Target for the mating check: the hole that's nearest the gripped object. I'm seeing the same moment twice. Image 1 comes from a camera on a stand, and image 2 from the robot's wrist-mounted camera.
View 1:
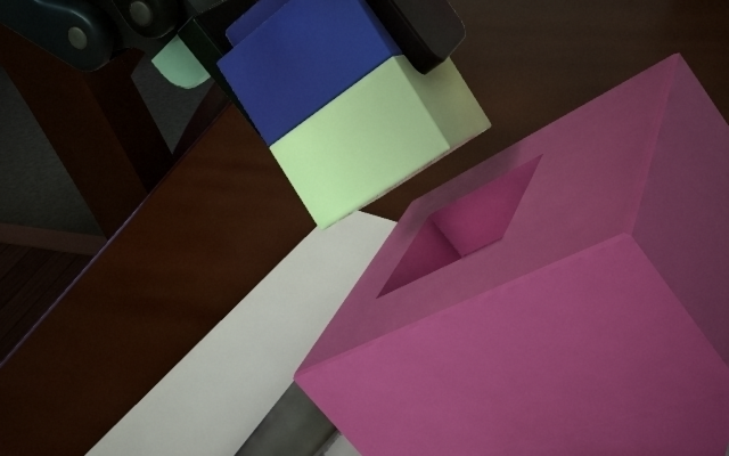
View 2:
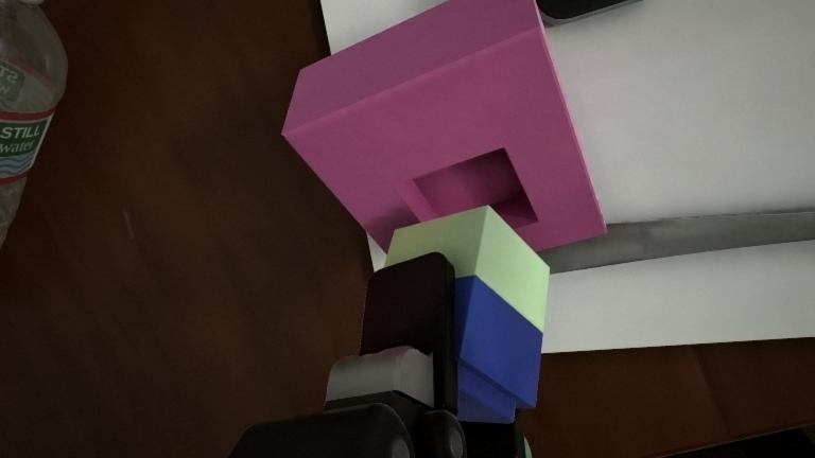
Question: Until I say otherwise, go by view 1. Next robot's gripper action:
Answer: Swing the gripped object's tail end 6° left and 13° towards the camera, pivoting on its leading end. Roll it 12° clockwise, as seen from its tail end. Move the gripped object 1.8 mm right and 2.4 mm towards the camera. Then guide it straight in.
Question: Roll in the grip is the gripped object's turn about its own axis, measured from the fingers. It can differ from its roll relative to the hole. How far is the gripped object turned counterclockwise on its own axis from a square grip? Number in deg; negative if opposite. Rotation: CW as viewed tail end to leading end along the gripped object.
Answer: +9
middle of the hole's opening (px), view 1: x=460, y=225
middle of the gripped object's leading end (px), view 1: x=410, y=176
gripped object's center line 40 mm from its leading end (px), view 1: x=307, y=11
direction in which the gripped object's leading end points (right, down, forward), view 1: [0.53, 0.85, 0.01]
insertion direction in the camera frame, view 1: [0.62, 0.75, 0.21]
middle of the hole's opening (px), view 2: x=468, y=203
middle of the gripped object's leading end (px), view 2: x=471, y=248
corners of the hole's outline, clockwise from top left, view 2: x=393, y=184, x=504, y=147, x=539, y=221, x=440, y=249
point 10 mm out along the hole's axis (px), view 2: x=470, y=230
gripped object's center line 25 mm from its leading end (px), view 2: x=455, y=330
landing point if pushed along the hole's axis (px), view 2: x=469, y=210
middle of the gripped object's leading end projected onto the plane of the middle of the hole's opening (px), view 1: x=451, y=228
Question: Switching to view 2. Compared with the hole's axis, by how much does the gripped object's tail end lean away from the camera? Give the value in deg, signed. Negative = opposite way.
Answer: +6
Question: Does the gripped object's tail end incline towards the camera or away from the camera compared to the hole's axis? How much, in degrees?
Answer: away, 6°
